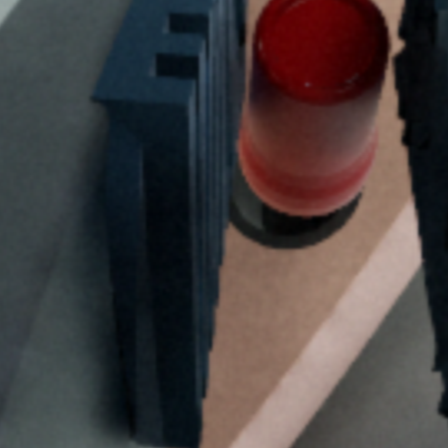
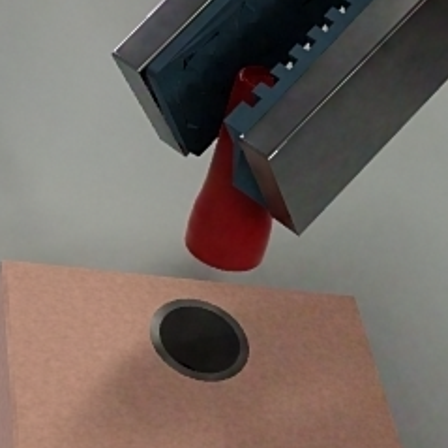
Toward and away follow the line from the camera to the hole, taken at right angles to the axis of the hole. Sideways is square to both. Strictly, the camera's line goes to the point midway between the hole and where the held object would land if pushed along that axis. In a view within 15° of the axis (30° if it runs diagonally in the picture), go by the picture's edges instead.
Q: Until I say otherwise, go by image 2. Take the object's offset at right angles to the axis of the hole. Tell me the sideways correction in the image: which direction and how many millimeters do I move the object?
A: Right, 3.8 mm
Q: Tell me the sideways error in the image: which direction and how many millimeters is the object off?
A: Left, 3.8 mm
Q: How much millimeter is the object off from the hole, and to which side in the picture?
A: 3.8 mm to the left
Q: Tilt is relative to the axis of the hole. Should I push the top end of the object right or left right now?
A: Right
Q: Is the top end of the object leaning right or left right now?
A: Left
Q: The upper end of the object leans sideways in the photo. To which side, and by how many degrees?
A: Left, 9.8°
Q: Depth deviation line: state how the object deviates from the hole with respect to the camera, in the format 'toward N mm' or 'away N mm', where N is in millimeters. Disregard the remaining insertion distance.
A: away 4.9 mm
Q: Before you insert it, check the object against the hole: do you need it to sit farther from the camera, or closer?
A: Closer
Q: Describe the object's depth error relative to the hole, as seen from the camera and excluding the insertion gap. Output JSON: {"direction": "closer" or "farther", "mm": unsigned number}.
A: {"direction": "farther", "mm": 4.9}
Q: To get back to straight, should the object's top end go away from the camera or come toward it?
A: Toward
